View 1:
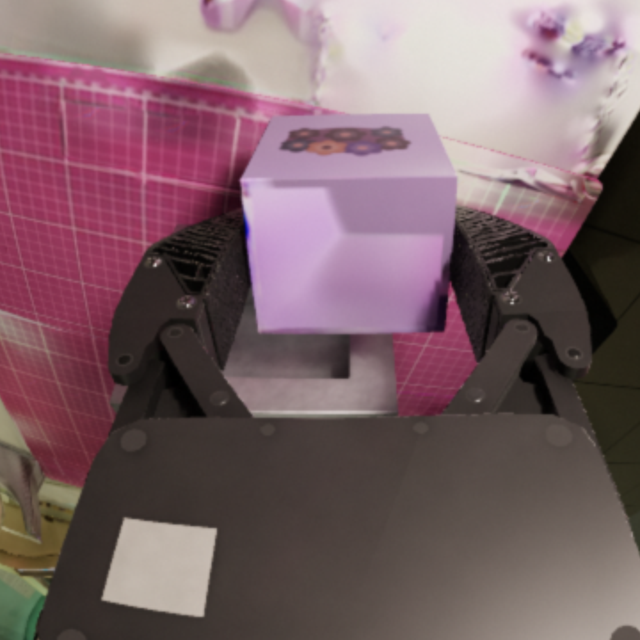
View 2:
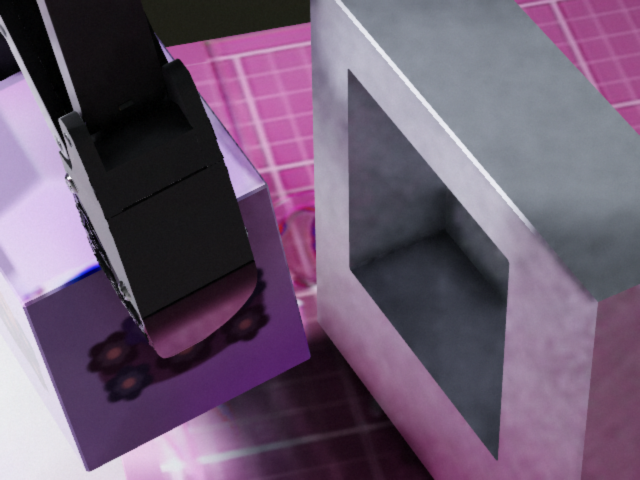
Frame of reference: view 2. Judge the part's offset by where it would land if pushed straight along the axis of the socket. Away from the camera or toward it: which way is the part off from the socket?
away
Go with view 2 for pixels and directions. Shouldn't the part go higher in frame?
No
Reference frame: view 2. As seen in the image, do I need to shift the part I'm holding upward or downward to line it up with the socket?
downward
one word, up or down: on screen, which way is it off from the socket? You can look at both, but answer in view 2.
up
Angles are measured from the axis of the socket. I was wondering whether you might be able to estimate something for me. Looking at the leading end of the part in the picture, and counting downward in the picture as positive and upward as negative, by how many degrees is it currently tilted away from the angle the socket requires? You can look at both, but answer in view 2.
-6°
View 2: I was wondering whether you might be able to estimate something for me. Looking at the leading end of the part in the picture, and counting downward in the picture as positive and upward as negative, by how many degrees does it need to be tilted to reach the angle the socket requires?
+6°
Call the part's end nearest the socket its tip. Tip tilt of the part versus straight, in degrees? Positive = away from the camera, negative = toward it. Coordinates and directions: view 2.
-6°
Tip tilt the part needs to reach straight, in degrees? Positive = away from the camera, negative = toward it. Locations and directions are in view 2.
+6°
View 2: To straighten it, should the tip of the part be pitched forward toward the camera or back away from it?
The tip should be pitched back away from the camera.
